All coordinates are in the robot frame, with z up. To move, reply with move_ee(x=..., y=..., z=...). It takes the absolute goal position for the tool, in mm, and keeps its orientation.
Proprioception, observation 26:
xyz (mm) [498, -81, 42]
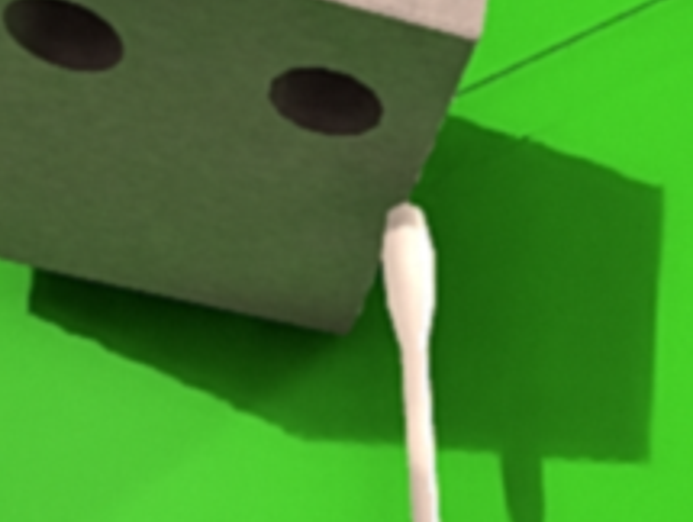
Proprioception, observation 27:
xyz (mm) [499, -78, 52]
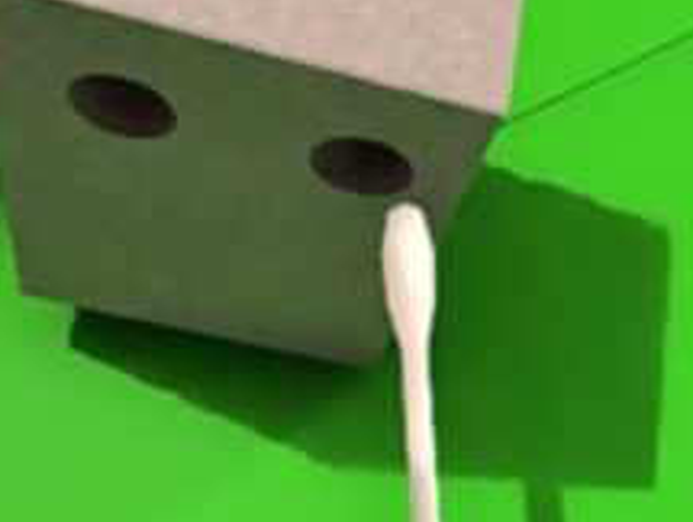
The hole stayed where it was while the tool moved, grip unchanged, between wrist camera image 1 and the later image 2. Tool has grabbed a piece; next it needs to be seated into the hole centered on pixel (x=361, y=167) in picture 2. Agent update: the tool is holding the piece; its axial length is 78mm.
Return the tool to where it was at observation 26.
move_ee(x=498, y=-81, z=42)
